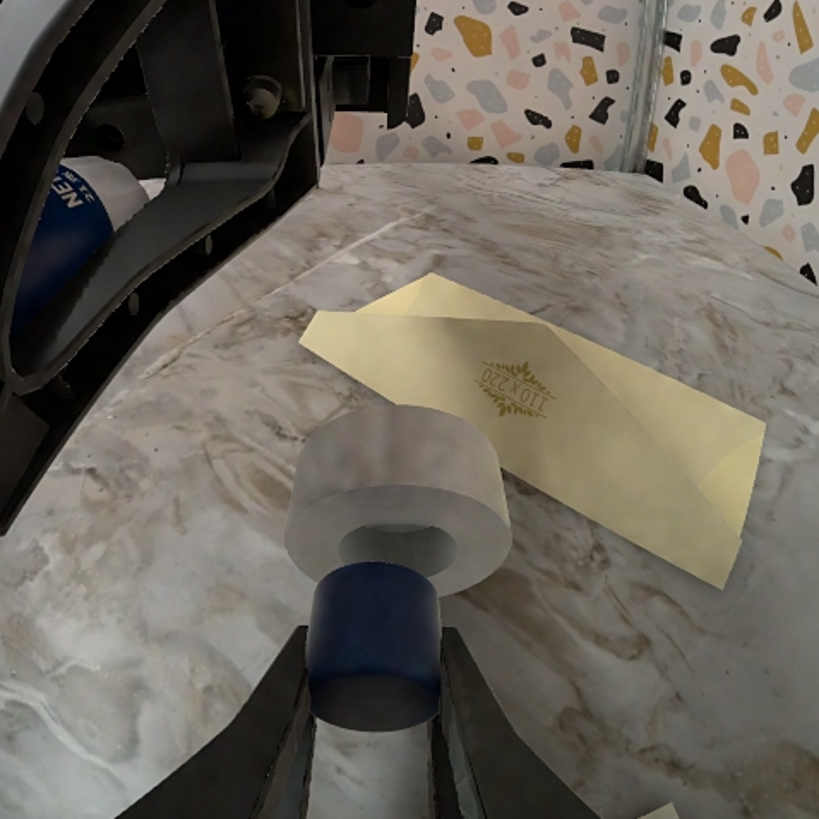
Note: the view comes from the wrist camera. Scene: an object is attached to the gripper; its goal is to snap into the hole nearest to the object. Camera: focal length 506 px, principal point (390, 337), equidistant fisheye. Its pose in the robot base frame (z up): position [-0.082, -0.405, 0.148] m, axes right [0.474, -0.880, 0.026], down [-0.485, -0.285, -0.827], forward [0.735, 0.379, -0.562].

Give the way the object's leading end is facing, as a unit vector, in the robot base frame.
[0.86, 0.45, -0.25]
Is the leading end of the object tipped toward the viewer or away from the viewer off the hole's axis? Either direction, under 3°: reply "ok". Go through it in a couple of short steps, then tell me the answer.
If it were straight, the object would be seen about 64° from end-on
It's seen about 50° from end-on
Its tail end leans 64 - 50 = 14° toward the viewer, so its leading end points away from the viewer
Final answer: Away
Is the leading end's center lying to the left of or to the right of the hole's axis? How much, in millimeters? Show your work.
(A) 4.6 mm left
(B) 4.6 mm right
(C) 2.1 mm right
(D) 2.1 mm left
Leading end at (375, 603), hole at (398, 553)
Gap along the axis ≈ 14.5 mm
Pushed straight in, it lands at (377, 546)
Its miss has a component of 20.5 px to the left
Scale that way ≈ 4.41 px/mm
Offset = 20.5 / 4.41 = 4.6 mm
Final answer: A
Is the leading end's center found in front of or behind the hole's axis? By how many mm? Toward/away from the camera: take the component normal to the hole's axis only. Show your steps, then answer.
Leading end at (375, 603), hole at (398, 553)
Gap along the axis ≈ 14.5 mm
Pushed straight in, it lands at (377, 546)
Its miss has a component of 6.9 px toward the viewer
Scale that way ≈ 2.25 px/mm
Offset = 6.9 / 2.25 = 3.1 mm
Final answer: In front, 3.1 mm
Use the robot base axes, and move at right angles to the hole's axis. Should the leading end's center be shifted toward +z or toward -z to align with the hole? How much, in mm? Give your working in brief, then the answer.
Move to the right ≈ 4.6 mm, along [0.47, -0.89, 0.01]
Move away from the viewer ≈ 3.1 mm, along [0.01, -0.01, -1.00]
z: 4.6 × 0.01 + 3.1 × -1.0 = -3.1 mm
Final answer: -z, 3.1 mm
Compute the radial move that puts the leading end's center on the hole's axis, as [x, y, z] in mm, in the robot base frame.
[2.2, -4.1, -3.0]
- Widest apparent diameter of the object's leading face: 125 px
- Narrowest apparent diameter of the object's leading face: 78 px
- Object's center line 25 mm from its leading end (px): (372, 704)
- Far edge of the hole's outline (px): (396, 581)
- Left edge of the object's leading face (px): (313, 600)
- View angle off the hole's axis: 59°
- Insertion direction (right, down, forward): [0.01, -0.56, 0.83]
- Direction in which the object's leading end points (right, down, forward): [0.00, -0.34, 0.94]
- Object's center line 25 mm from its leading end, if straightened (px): (372, 716)
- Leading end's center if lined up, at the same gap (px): (397, 609)
